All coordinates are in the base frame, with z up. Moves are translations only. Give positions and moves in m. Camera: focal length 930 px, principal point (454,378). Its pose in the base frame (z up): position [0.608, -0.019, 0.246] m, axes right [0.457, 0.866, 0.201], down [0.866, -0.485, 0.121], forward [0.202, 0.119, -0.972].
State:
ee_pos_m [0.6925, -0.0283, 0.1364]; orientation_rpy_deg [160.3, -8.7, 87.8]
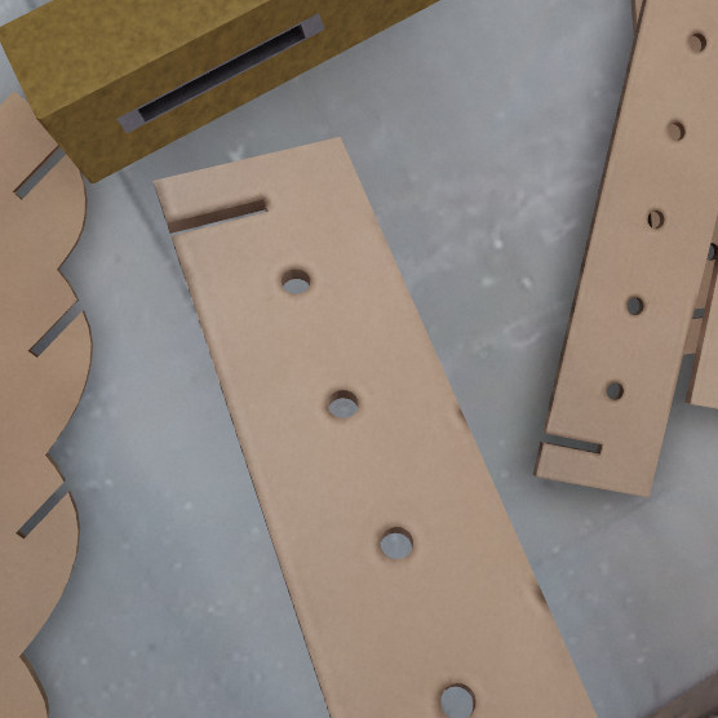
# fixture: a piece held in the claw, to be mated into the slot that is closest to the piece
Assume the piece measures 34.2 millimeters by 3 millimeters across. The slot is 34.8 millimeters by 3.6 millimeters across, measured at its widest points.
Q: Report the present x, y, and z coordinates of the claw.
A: [0.6925, -0.0283, 0.1364]

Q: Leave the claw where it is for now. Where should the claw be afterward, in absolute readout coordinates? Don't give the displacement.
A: [0.6925, -0.0283, 0.1364]
